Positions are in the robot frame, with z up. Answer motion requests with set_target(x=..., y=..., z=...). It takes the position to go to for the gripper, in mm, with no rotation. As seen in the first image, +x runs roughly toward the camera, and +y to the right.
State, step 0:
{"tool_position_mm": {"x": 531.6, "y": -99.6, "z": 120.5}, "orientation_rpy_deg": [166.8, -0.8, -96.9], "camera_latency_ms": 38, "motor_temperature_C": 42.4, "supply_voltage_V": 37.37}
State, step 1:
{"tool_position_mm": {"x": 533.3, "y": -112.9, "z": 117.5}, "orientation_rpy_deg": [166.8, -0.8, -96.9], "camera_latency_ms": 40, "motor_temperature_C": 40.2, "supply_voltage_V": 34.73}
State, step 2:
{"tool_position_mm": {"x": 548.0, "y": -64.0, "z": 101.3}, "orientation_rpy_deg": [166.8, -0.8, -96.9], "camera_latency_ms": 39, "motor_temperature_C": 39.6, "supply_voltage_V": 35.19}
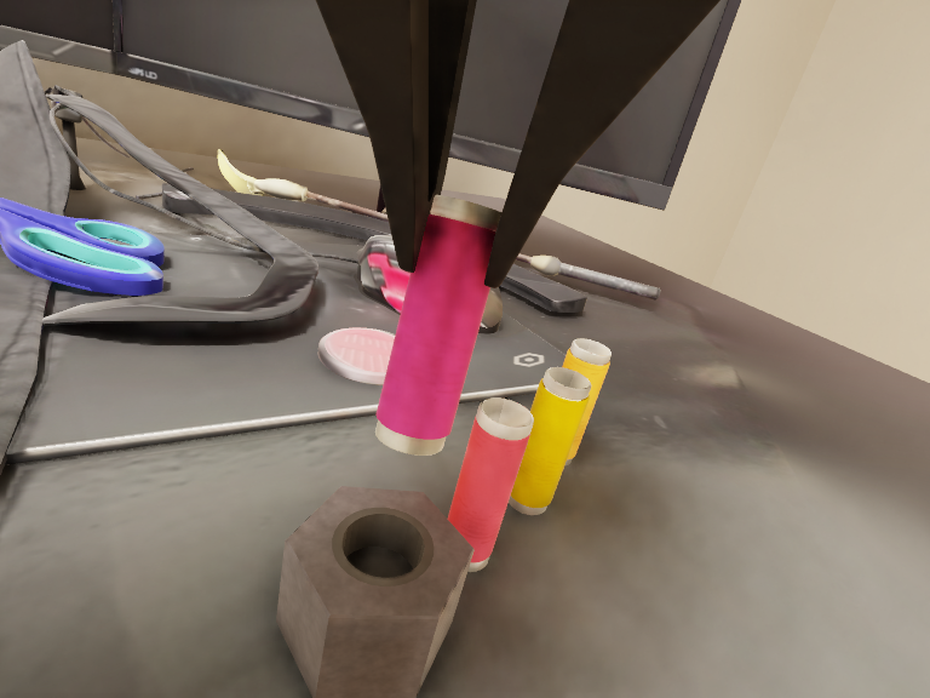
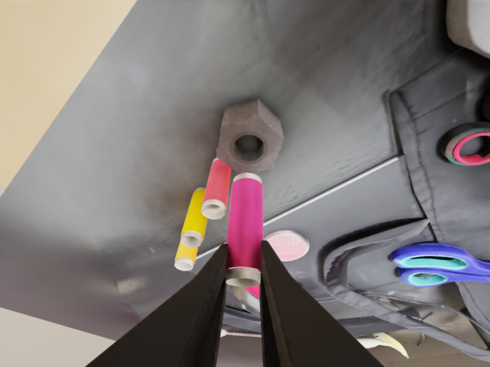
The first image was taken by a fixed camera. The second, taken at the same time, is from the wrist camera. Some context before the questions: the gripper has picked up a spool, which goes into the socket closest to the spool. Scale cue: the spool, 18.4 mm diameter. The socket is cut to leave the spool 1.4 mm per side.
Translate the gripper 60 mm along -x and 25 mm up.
set_target(x=488.0, y=-64.0, z=126.3)
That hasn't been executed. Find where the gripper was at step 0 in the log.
{"x": 531.6, "y": -99.6, "z": 120.5}
